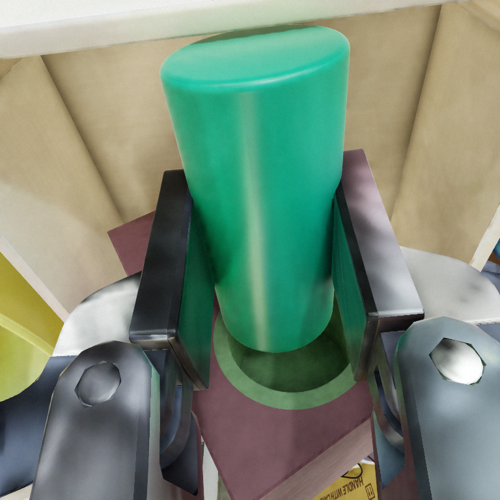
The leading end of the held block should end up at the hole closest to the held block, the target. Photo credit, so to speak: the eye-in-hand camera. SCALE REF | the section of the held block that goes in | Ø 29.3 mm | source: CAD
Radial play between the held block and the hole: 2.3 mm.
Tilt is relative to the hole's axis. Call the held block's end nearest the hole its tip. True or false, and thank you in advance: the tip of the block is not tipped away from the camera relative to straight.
True

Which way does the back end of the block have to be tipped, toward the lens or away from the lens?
Toward the lens

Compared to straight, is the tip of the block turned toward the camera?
Yes

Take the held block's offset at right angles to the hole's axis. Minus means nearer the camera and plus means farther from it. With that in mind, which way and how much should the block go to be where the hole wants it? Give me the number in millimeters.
-4.0 mm

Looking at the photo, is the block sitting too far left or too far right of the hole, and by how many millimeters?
Too far left, 3.4 mm
